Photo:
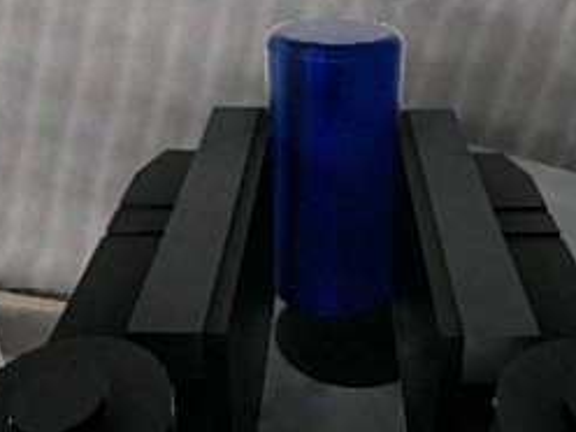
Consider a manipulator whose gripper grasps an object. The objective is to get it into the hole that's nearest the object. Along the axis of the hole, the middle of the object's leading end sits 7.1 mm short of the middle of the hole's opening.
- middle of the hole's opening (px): (354, 330)
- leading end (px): (331, 280)
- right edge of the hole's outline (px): (434, 333)
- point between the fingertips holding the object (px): (334, 212)
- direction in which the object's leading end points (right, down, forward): [-0.01, 0.96, 0.27]
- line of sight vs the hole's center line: 53°
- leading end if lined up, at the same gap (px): (356, 279)
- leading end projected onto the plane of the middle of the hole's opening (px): (330, 331)
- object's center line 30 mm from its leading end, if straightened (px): (338, 33)
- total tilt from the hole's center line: 1°
